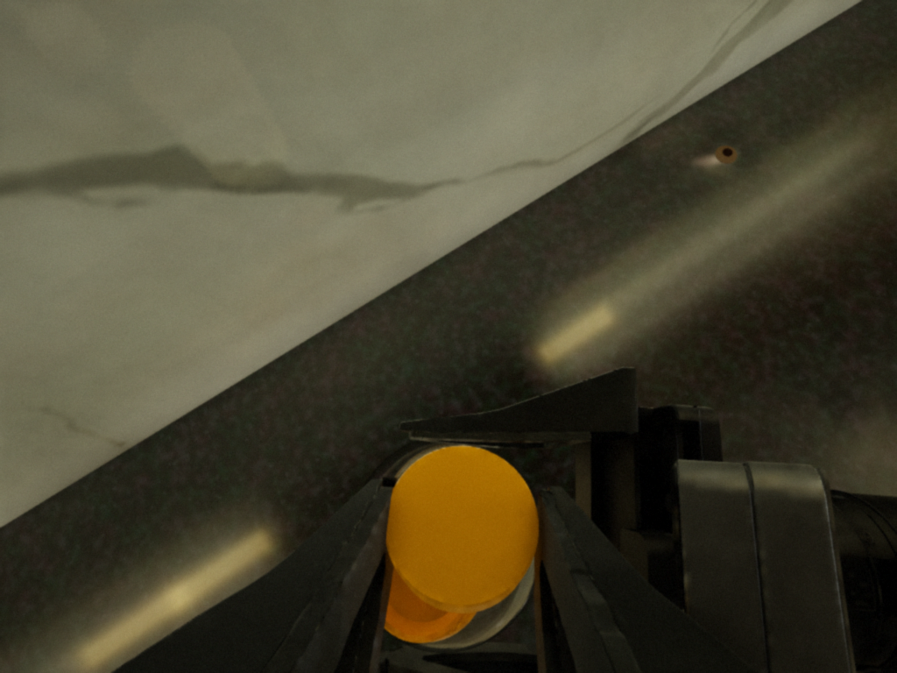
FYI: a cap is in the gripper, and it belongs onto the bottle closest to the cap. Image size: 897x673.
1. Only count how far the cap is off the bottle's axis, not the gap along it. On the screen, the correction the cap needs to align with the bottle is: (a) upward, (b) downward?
(b) downward
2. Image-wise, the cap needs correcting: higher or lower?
Lower
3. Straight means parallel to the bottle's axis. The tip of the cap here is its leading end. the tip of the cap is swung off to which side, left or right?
left
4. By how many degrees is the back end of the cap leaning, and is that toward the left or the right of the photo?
1.9°, toward the right.
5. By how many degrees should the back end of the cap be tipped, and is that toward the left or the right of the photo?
1.9°, toward the left.
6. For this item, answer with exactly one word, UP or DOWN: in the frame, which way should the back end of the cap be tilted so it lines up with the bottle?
DOWN
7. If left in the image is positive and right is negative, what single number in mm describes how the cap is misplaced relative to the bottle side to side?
-10.3 mm
